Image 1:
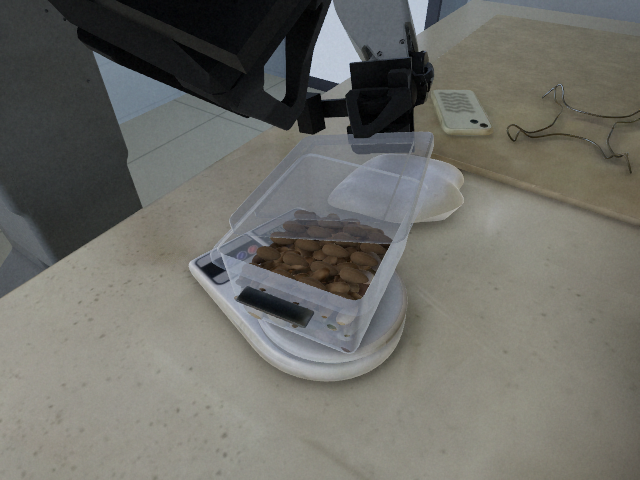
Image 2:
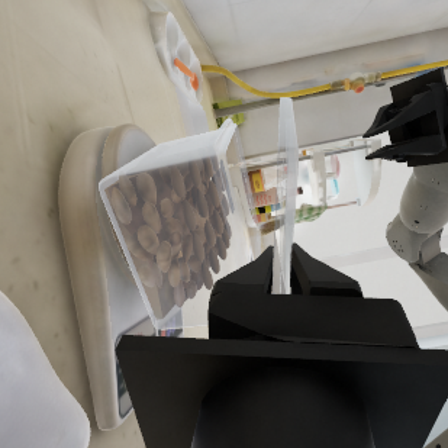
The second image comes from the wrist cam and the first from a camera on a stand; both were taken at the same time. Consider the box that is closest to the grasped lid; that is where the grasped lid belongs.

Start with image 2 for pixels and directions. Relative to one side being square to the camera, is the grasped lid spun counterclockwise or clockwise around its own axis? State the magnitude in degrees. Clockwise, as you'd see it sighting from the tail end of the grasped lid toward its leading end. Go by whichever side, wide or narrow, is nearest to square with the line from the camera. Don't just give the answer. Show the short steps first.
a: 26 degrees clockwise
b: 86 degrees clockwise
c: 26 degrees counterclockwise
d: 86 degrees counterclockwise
Across its leading end, its midline runs from [273, 264] to [279, 115]
Square to the camera, that would run from [272, 279] to [279, 115]
So it's rolled about 26° counterclockwise
=> c
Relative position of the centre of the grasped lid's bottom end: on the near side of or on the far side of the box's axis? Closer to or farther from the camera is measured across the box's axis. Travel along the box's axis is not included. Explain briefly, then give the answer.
Image 2: leading end at [276, 199], box at [247, 207]
Image 1: leading end at [343, 182], box at [328, 213]
Let g be the gap along the axis, d the offset away from image 2's camera, and s the offset downward in image 2
s ≈ -1.8 mm
In image 2 it looks 22.6 mm out along the axis: 1.0 g + 0.08 d = 22.6
In image 1 it looks 11.7 mm across the axis (right is positive): -0.68 d - 0.73 s = 11.7
Solving: g = 23.8 mm, d = -15.3 mm
=> Near side
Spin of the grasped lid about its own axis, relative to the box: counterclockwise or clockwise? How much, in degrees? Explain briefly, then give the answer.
Across its leading end, its midline runs from [273, 264] to [279, 115]
Matched to the box, that would run from [273, 269] to [279, 113]
So it's rolled about 7° counterclockwise
=> 7 degrees counterclockwise
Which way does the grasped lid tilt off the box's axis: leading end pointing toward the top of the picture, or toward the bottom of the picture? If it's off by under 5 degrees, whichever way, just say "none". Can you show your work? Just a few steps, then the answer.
Leading end at [276, 199]
10 mm back along its center line: [288, 199]
If it were straight, that would be at [288, 197]
The difference has a component of 2.8 px toward the bottom of the picture
At about 1.29 px/mm, that's 2.8 / 1.29 = 2.2 mm
Its tail end leans asin(2.2 / 10) = 13° that way, so its leading end points toward the top of the picture
=> Up
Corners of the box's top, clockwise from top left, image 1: [306, 151], [425, 181], [361, 306], [211, 252]
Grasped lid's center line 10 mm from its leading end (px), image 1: [341, 171]
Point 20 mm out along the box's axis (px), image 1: [328, 193]
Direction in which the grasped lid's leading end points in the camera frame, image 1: [0.16, 0.82, 0.54]
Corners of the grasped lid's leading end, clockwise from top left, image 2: [280, 95], [275, 219], [270, 339], [277, 153]
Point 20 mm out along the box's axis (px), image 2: [271, 202]
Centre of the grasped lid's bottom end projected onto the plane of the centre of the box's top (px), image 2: [245, 205]
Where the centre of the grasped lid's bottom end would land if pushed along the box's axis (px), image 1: [342, 205]
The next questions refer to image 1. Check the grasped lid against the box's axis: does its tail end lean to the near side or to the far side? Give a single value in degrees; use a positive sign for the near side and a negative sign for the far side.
-9
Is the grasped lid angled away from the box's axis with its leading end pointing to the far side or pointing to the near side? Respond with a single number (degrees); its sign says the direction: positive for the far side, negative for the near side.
-9
